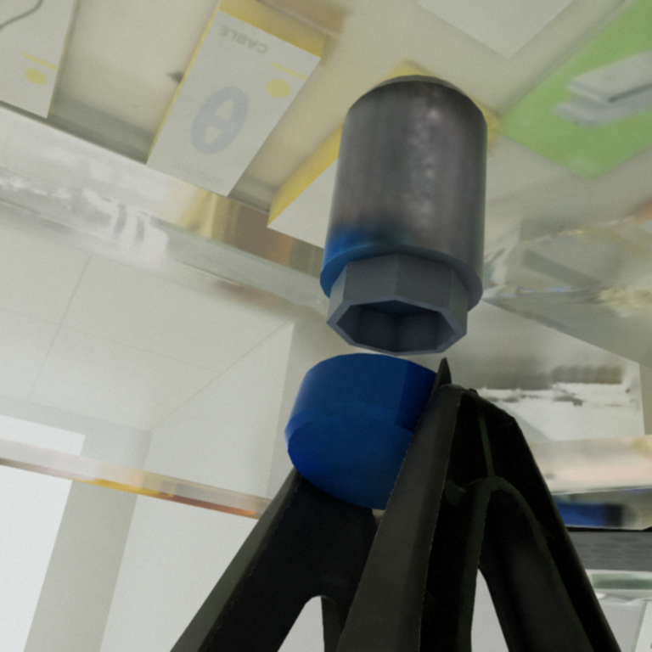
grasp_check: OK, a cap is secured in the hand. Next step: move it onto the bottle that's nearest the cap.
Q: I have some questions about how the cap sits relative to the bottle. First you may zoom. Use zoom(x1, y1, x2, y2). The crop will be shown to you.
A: zoom(240, 240, 540, 540)
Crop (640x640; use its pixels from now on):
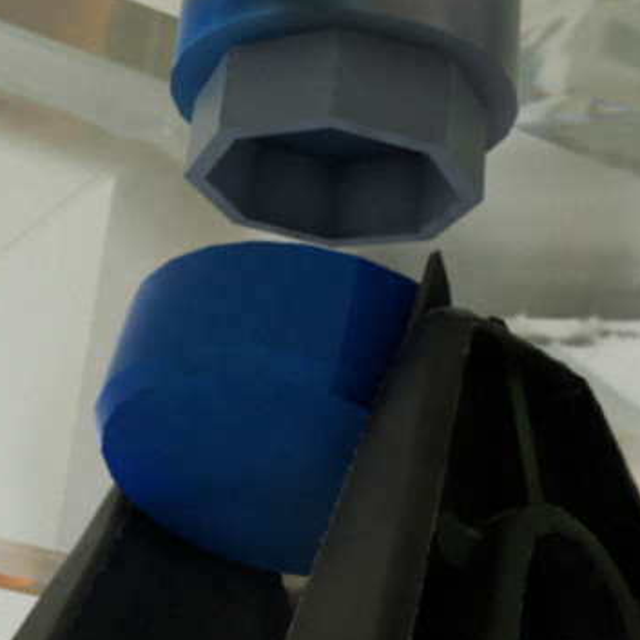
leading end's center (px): (305, 363)
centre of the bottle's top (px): (330, 189)
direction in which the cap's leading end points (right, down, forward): [0.24, -0.72, 0.64]
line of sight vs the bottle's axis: 64 deg
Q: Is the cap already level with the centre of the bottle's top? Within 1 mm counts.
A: no
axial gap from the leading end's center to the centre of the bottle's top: 11.2 mm
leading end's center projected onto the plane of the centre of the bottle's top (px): (319, 217)
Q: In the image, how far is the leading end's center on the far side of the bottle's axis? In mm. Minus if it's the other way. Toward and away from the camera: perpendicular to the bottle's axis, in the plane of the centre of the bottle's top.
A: 4.9
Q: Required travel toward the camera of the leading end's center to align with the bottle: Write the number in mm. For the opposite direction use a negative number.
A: 4.9
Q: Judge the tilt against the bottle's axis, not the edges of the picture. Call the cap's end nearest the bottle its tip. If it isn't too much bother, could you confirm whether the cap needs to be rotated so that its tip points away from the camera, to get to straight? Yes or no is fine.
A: No
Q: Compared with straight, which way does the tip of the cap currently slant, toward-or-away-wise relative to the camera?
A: Away from the camera
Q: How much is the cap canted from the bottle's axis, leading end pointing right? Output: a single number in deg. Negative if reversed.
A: 6
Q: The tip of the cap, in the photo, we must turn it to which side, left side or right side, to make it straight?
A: left
